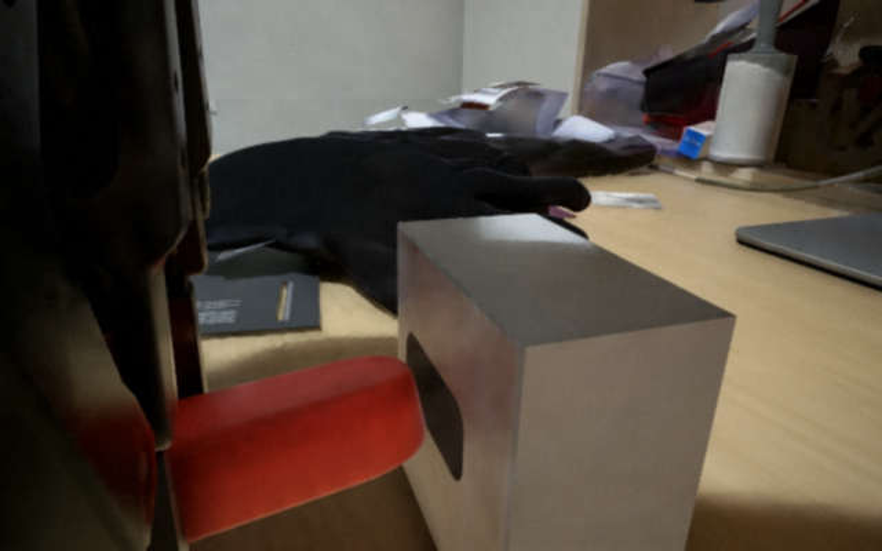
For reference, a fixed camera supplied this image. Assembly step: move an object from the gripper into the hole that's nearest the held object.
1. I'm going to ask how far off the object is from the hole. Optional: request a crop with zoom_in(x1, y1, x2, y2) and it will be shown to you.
zoom_in(50, 11, 590, 551)
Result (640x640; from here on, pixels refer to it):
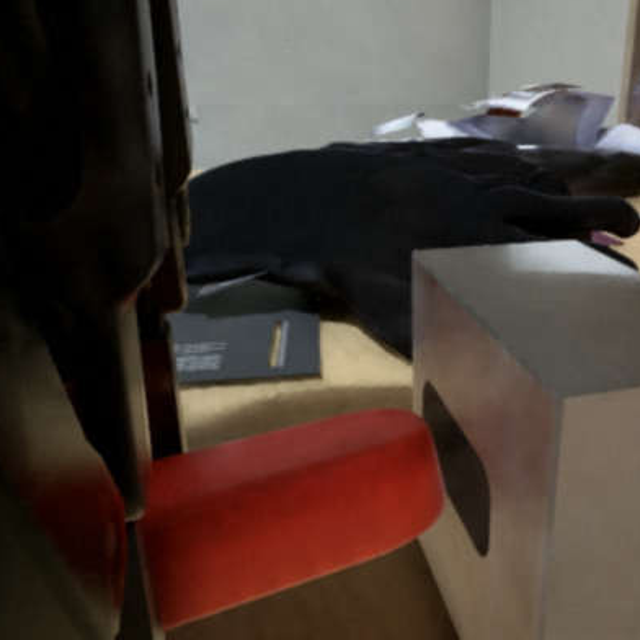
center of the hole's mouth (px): (451, 458)
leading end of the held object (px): (434, 454)
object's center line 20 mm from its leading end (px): (321, 487)
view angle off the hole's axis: 75°
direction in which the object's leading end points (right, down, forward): [0.95, -0.23, 0.22]
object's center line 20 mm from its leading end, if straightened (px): (319, 473)
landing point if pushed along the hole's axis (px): (455, 451)
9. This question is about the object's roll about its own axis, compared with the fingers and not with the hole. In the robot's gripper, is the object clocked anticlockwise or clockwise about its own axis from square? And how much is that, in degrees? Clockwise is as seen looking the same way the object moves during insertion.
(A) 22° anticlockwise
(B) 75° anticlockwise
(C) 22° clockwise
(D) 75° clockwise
A
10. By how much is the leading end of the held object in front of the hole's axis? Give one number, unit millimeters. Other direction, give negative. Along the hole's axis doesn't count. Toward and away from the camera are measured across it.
4
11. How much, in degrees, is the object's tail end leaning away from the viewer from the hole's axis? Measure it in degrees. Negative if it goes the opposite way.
7
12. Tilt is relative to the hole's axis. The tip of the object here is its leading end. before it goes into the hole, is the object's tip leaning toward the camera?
yes
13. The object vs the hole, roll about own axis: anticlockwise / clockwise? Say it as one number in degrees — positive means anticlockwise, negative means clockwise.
17
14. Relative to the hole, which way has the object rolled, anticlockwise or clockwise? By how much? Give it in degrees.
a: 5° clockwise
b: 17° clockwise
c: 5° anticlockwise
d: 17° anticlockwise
d
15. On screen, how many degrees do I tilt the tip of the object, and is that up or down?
7°, down
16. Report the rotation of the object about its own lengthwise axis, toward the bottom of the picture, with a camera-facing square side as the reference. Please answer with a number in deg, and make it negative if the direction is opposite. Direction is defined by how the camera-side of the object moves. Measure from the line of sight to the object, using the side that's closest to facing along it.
18
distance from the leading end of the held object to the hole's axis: 4 mm
